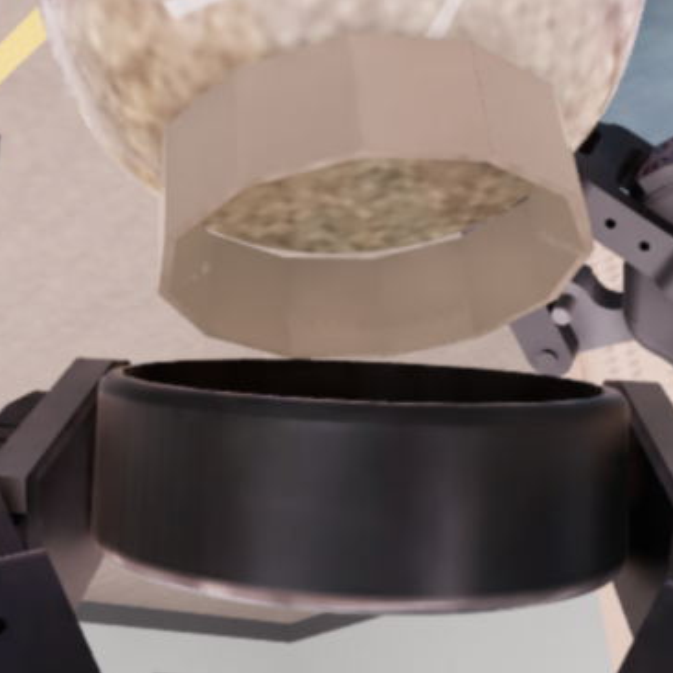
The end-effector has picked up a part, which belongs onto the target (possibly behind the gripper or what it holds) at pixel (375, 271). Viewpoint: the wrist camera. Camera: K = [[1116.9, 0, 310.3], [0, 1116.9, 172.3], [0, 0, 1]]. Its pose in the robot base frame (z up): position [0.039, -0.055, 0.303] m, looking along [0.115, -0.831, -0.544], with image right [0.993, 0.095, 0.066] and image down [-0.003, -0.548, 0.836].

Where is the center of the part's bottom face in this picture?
[361, 377]

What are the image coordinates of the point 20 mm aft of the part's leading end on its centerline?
[356, 539]

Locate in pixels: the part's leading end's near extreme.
[337, 403]

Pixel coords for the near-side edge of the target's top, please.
[365, 150]

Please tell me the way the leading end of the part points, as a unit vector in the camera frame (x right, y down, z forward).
[0.04, -0.99, 0.10]

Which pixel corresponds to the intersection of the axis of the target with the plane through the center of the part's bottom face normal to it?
[386, 376]

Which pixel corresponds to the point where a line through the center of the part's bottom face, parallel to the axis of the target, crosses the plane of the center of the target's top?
[351, 272]

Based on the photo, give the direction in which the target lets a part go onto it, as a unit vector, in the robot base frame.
[0.00, 0.00, -1.00]

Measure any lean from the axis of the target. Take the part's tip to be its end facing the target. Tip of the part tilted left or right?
Right

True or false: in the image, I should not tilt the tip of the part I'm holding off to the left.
False

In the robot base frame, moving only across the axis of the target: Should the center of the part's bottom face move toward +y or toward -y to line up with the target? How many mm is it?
+y, 0.2 mm

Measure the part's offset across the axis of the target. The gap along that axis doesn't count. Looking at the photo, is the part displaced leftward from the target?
Yes

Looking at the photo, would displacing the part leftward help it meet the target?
No

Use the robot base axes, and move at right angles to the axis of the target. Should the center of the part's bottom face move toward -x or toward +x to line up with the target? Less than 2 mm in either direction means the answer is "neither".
+x

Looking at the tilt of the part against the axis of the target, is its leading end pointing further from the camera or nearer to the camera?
Nearer

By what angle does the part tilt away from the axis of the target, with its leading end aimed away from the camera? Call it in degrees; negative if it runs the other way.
-26.9
